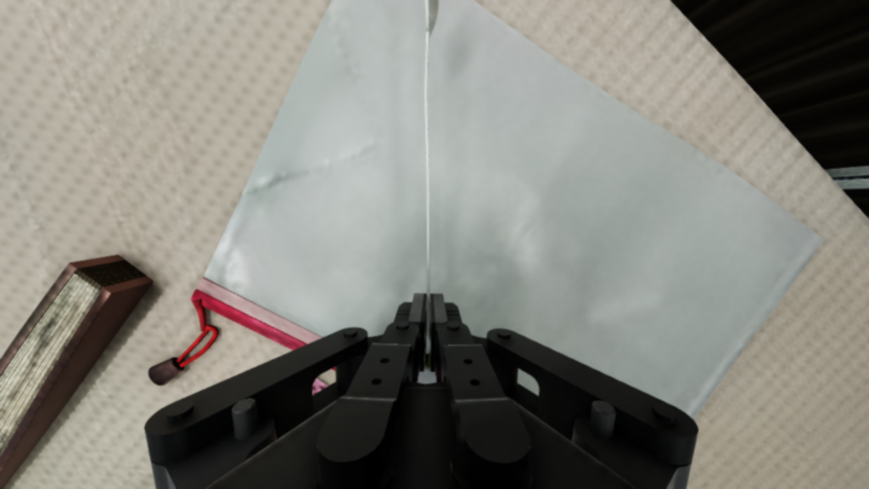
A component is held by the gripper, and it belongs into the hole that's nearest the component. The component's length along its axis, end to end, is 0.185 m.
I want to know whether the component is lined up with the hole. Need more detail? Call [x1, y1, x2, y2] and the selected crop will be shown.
[360, 260, 490, 390]
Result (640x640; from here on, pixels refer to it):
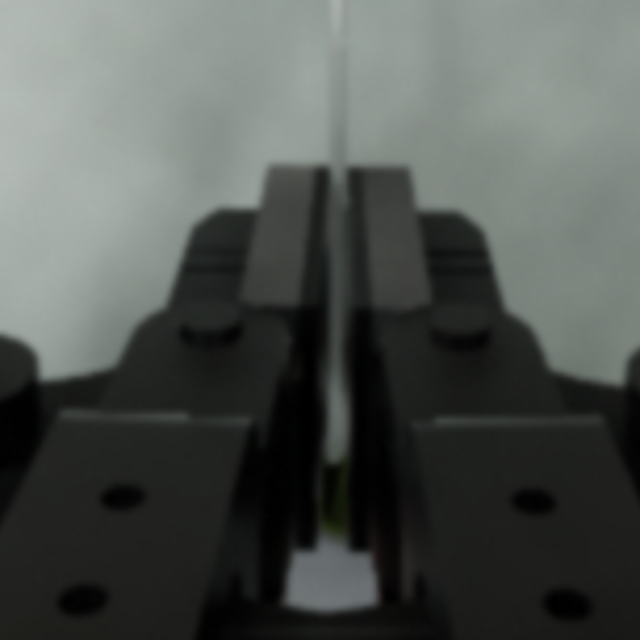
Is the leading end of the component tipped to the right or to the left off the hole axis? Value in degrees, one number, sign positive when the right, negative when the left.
14
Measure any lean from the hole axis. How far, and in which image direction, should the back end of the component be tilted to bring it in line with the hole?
14° to the right
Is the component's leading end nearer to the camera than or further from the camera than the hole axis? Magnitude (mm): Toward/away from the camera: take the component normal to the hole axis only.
2.4 mm further
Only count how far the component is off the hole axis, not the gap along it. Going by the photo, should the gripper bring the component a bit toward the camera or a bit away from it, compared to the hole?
A bit toward the camera, 2.4 mm.
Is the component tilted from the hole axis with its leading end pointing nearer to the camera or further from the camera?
further
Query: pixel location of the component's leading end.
(334, 457)
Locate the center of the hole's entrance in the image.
(332, 490)
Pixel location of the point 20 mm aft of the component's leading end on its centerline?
(334, 284)
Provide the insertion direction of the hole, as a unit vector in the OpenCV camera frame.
[-0.26, 0.96, 0.13]
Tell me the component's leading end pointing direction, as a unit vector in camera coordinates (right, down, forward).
[0.00, 0.99, 0.16]
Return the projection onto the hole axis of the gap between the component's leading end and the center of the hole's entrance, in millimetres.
2.4
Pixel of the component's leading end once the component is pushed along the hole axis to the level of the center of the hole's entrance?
(328, 477)
